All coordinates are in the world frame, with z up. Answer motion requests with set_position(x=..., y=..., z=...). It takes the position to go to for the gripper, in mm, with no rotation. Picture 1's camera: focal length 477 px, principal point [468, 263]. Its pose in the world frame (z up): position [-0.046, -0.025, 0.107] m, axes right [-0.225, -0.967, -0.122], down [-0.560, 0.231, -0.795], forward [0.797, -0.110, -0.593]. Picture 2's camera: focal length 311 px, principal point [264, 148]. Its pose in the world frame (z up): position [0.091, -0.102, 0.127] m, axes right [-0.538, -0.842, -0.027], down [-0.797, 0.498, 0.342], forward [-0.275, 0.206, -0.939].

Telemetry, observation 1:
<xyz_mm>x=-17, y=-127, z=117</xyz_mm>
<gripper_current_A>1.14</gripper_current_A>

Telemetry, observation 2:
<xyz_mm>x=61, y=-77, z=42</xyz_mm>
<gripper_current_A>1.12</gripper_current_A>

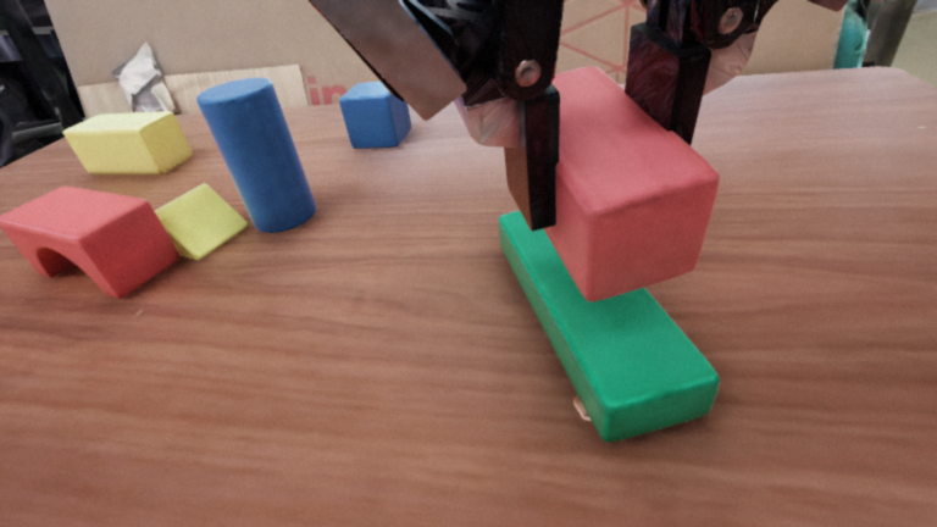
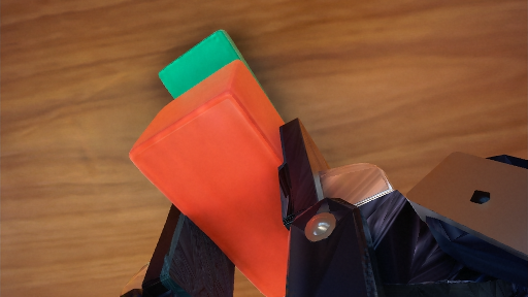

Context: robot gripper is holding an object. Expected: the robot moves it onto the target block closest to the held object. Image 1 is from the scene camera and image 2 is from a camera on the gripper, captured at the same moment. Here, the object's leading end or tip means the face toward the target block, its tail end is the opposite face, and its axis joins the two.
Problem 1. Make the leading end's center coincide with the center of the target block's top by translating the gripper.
set_position(x=57, y=-73, z=24)

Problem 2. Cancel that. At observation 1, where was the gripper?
x=-17, y=-127, z=117
